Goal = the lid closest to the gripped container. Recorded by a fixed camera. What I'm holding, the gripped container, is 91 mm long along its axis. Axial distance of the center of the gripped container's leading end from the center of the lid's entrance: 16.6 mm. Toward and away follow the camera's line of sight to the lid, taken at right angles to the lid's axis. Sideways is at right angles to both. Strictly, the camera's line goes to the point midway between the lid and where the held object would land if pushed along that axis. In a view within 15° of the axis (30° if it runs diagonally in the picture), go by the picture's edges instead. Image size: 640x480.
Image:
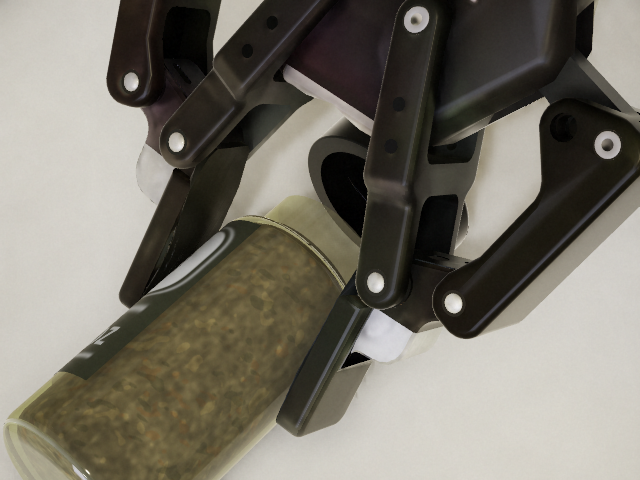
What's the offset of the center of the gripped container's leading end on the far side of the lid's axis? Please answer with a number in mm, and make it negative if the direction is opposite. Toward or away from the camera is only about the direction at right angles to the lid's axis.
+1.5
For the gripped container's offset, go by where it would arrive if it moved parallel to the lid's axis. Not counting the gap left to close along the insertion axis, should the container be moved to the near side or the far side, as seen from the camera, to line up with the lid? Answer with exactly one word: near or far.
near
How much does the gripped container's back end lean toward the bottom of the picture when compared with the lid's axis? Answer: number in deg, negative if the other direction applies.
-1
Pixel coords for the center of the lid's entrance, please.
[372, 207]
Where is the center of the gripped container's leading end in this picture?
[329, 251]
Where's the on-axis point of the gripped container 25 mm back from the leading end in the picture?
[261, 313]
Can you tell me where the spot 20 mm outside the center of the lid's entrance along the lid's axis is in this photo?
[321, 256]
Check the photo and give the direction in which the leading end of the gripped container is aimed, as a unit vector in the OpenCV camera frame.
[0.66, -0.60, 0.45]
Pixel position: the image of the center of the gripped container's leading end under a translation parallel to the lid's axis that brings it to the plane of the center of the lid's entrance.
[372, 210]
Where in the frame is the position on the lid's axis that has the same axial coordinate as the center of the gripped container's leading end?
[330, 247]
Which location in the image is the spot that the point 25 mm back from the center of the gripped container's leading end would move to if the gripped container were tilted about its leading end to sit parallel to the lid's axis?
[262, 314]
